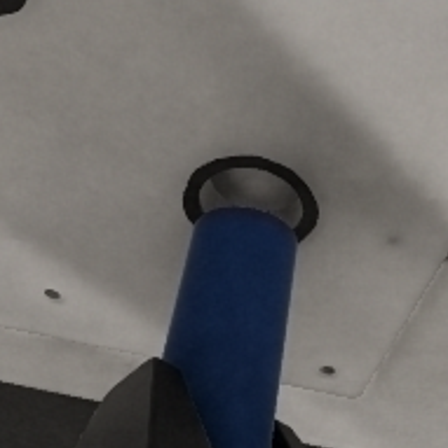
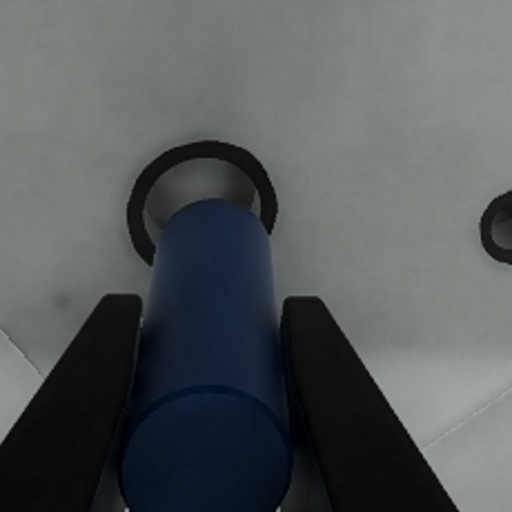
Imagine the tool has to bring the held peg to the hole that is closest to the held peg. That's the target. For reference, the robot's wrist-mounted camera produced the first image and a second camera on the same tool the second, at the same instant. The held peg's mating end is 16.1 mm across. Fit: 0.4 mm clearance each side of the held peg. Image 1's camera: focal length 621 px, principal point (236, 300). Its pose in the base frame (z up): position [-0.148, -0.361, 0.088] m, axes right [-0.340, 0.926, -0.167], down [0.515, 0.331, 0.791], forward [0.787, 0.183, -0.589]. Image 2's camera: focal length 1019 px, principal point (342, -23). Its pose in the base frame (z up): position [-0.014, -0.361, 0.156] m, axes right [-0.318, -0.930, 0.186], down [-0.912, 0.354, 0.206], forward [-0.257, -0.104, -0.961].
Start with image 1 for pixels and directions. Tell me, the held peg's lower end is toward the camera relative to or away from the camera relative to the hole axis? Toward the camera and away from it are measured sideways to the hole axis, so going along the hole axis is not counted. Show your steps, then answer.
Image 1: leading end at (245, 237), hole at (250, 208)
Image 2: leading end at (213, 252), hole at (202, 212)
Let g be the gap along the axis, d the offset away from image 1's camera, and s the offset to the right in image 1
s ≈ 0.2 mm
In image 1 it looks 4.5 mm out along the axis: 0.71 g + 0.7 d = 4.5
In image 2 it looks 5.6 mm out along the axis: 0.42 g - 0.81 d + 0.4 s = 5.6
Solving: g = 8.6 mm, d = -2.3 mm
Answer: Toward
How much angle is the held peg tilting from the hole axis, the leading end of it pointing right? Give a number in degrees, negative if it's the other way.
-1
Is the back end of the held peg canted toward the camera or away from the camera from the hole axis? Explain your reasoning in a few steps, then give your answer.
Leading end at (245, 237)
30 mm back along its center line: (209, 425)
If it were straight, that would be at (206, 415)
The difference has a component of 10.4 px away from the camera
At about 3.42 px/mm, that's 10.4 / 3.42 = 3.0 mm
Its back end leans asin(3.0 / 30) = 6° that way, so its leading end points toward the camera
Answer: Away
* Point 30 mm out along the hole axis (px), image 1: (215, 364)
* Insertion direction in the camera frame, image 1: [0.17, -0.79, 0.59]
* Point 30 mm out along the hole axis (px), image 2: (216, 320)
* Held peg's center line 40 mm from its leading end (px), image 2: (209, 411)
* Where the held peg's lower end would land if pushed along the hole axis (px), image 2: (209, 225)
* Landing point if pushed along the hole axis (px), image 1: (253, 198)
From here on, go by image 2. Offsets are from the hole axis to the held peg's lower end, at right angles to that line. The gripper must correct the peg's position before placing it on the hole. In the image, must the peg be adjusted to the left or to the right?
To the left
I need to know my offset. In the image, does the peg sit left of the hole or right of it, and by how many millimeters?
Right of it, 0.8 mm
